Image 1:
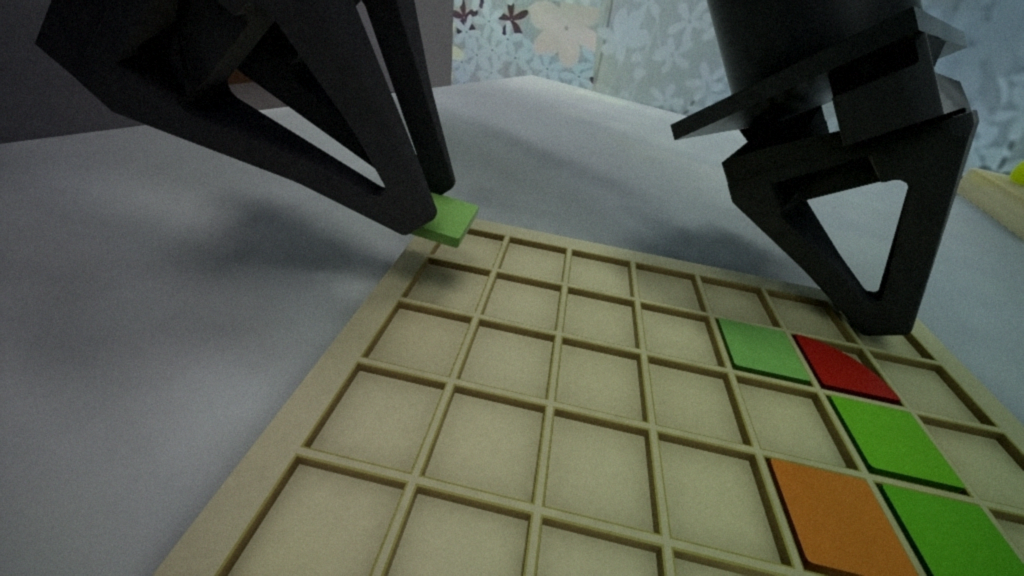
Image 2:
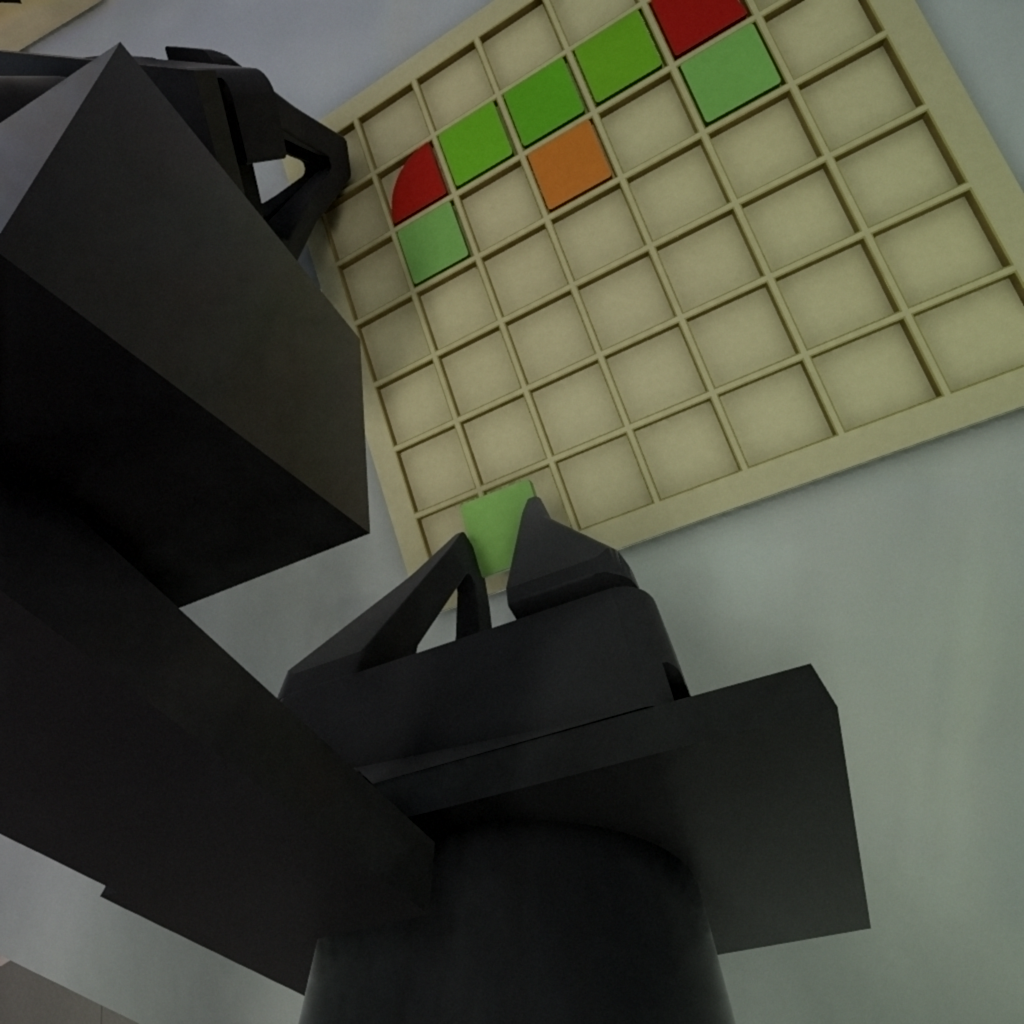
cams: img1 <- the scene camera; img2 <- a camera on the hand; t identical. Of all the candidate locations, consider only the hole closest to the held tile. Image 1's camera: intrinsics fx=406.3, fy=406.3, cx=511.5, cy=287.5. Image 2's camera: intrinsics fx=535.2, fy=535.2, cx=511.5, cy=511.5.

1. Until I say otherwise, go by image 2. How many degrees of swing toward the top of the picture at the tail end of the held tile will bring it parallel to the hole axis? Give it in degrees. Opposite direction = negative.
-5
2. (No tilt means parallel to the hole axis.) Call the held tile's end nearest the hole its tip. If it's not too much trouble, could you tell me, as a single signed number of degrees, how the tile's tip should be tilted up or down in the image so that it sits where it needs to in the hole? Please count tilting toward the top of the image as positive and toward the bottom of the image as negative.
+5°
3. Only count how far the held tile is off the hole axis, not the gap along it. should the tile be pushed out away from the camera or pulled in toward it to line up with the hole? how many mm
pushed out away from the camera, 1.7 mm
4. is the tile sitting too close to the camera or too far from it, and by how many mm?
too close to the camera, 1.7 mm
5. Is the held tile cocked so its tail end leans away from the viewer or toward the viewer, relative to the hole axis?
Away
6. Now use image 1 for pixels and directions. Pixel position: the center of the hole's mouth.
[449, 282]
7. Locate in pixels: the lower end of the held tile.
[433, 220]
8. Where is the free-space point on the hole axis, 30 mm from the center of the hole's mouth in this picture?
[453, 209]
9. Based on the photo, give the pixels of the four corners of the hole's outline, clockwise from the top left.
[428, 257], [491, 270], [474, 312], [402, 296]
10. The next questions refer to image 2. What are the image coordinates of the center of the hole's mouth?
[526, 511]
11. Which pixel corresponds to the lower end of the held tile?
[507, 529]
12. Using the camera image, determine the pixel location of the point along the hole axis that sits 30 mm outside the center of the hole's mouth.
[499, 505]
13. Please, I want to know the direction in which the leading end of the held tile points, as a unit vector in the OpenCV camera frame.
[0.33, 0.15, 0.93]
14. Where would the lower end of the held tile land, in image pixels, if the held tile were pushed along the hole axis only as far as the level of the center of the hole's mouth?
[528, 531]
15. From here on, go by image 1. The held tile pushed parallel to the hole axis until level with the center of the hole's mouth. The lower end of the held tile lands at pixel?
[432, 275]
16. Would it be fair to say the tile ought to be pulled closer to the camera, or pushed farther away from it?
pulled
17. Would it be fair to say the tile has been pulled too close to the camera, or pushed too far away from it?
pushed
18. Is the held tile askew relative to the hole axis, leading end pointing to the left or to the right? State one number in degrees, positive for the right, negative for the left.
-6
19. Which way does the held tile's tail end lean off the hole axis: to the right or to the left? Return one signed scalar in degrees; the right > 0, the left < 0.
6
